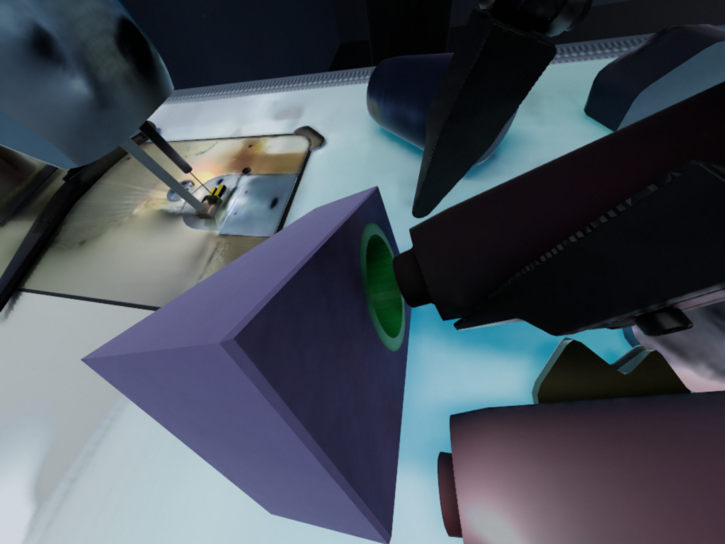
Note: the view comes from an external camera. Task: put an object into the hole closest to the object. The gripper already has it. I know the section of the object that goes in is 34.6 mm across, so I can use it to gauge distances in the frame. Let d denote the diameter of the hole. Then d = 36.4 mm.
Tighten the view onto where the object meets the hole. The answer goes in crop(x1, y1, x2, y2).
crop(310, 90, 680, 460)
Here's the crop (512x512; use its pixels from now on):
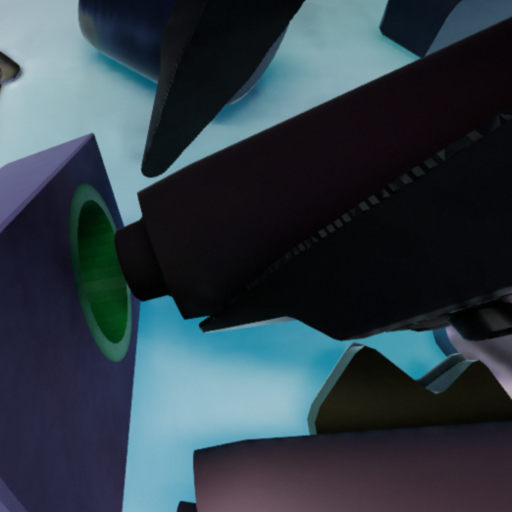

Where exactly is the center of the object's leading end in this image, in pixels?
(126, 266)

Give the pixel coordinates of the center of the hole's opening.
(106, 269)

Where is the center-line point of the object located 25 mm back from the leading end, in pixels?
(230, 230)

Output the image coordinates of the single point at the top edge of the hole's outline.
(93, 200)

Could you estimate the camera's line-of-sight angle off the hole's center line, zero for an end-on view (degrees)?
74 degrees

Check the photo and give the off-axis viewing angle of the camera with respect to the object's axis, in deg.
81 degrees

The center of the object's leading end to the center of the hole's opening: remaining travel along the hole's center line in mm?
5 mm

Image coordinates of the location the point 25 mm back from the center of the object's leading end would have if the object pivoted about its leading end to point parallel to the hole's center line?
(236, 245)

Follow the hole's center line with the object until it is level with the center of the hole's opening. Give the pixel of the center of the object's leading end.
(107, 270)

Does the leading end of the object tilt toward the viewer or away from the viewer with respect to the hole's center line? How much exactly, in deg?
Toward, 3 degrees

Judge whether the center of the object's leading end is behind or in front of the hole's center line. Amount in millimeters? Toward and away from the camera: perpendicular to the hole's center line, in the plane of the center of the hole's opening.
0 mm

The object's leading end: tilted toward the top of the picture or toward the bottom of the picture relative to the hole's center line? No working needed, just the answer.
Down
